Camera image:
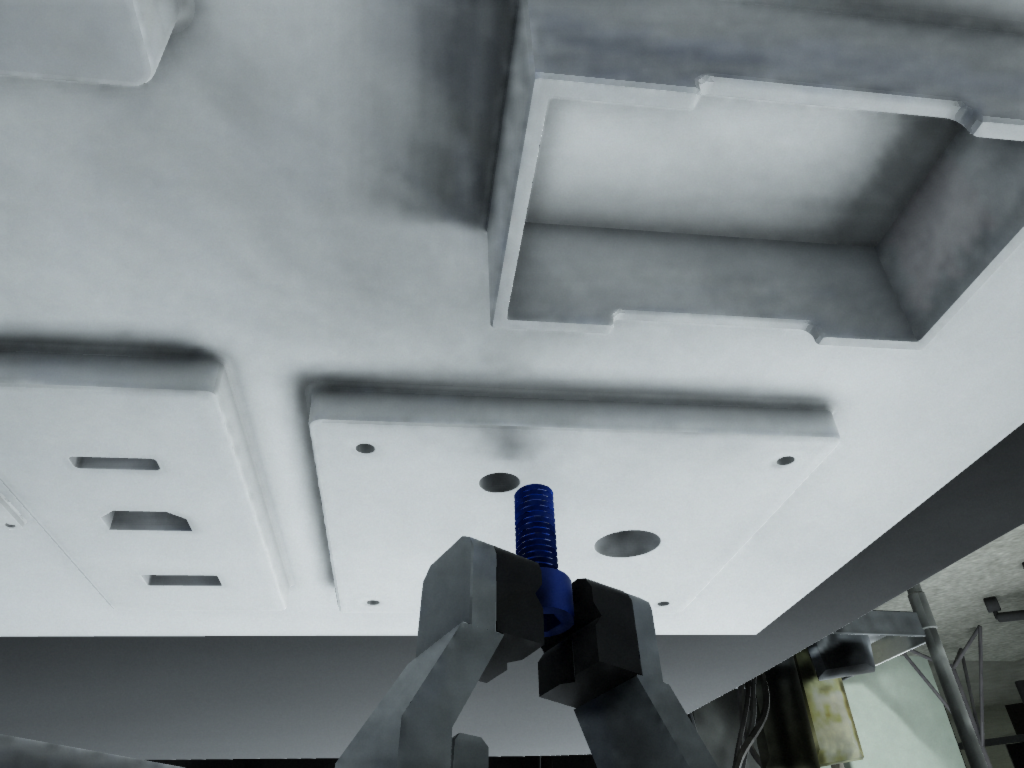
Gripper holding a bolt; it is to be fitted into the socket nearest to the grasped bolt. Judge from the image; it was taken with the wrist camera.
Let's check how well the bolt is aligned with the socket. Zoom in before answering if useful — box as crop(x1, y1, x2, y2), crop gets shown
crop(380, 410, 680, 710)
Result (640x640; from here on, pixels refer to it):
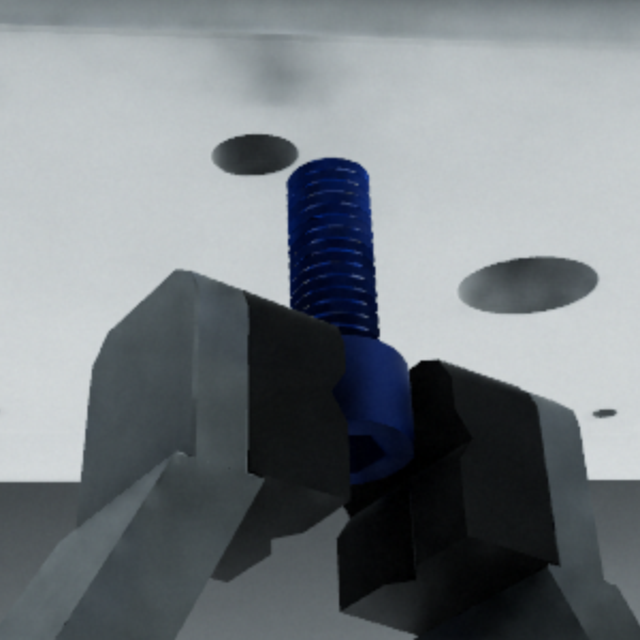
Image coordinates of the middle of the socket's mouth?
(254, 156)
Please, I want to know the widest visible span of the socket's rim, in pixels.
85
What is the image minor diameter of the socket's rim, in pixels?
40
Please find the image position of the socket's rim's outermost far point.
(256, 176)
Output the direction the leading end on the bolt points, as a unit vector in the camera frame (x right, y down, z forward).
[-0.02, -0.72, 0.69]
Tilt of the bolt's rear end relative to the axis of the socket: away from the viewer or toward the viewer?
toward
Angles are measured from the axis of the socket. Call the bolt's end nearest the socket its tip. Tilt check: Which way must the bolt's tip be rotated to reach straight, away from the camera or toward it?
The tip must be rotated 8° toward the camera.
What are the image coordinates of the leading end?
(327, 180)
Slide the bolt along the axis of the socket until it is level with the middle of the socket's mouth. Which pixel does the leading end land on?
(323, 113)
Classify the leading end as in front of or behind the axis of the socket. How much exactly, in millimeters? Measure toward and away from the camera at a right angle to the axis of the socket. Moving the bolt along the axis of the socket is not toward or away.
8.2 mm in front
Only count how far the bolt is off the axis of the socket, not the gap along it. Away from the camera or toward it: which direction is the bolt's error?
Toward the camera.
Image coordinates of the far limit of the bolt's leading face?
(328, 204)
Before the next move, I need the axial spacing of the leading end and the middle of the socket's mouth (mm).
7.4
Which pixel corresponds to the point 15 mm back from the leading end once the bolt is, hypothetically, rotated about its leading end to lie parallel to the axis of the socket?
(337, 326)
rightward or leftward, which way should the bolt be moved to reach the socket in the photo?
leftward
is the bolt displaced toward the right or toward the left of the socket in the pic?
toward the right
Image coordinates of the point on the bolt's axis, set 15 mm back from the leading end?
(334, 316)
